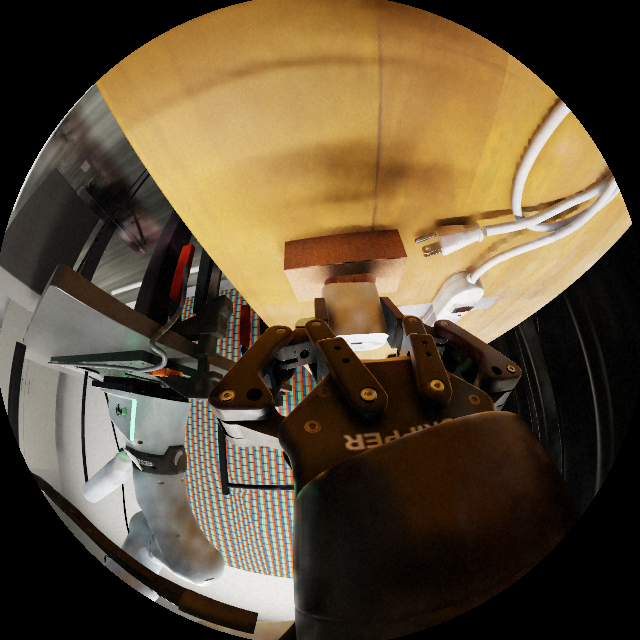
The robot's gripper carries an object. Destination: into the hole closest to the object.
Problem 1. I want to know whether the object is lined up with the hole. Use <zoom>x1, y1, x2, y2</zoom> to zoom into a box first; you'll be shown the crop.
<zoom>270, 240, 400, 370</zoom>
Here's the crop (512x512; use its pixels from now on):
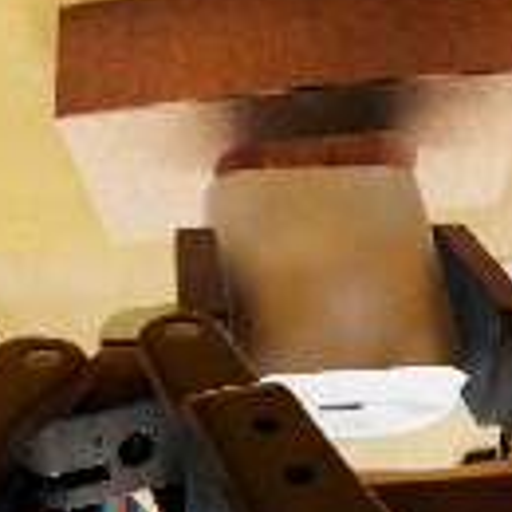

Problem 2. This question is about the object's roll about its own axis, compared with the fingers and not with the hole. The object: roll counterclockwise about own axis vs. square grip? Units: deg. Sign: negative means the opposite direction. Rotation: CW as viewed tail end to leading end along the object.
0

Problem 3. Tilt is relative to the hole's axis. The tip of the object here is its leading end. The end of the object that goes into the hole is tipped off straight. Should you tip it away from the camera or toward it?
toward

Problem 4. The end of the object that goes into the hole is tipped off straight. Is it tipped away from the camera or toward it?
away

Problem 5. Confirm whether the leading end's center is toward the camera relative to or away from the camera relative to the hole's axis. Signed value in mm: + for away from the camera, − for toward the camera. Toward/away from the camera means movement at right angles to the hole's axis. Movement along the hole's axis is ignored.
-11.2

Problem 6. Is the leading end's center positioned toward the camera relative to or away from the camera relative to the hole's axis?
toward

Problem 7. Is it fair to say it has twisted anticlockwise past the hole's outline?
No

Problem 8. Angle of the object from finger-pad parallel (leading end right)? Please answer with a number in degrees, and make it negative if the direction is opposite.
-1

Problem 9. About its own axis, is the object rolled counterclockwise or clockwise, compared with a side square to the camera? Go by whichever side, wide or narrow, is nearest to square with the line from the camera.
clockwise
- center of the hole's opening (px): (316, 174)
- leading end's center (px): (298, 149)
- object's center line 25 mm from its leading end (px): (316, 249)
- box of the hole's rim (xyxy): [214, 130, 417, 213]
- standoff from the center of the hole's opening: 0.2 mm
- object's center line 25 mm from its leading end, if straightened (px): (314, 257)
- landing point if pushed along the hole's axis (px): (298, 148)
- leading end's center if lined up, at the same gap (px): (316, 175)
